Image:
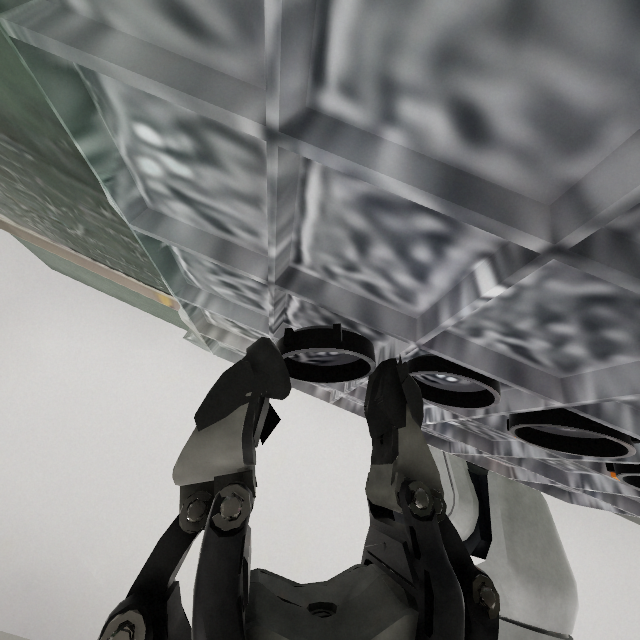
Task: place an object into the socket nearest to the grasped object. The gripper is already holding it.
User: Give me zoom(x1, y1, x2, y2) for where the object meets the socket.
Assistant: zoom(200, 150, 470, 420)
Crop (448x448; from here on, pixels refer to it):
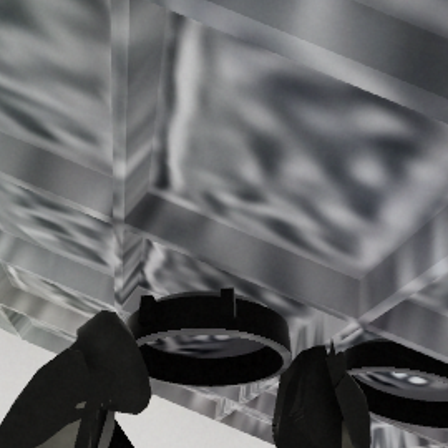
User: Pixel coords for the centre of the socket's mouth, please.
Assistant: (214, 315)
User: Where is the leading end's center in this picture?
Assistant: (206, 325)
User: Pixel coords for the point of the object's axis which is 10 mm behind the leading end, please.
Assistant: (206, 357)
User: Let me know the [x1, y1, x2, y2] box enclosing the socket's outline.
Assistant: [121, 228, 351, 374]
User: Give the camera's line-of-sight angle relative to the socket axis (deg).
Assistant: 64 degrees
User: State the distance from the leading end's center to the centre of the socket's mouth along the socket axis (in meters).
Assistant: 0.0092 m
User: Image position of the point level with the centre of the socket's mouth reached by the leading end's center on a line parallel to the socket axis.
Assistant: (216, 299)
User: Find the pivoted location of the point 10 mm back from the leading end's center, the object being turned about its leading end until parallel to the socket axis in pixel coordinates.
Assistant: (194, 355)
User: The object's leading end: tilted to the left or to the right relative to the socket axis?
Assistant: left
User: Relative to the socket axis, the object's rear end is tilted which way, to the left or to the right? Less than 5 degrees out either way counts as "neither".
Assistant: right
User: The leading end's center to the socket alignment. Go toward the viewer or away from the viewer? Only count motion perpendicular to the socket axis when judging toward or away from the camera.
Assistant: away
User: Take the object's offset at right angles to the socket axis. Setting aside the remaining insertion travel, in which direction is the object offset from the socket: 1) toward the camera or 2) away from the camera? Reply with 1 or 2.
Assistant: 1
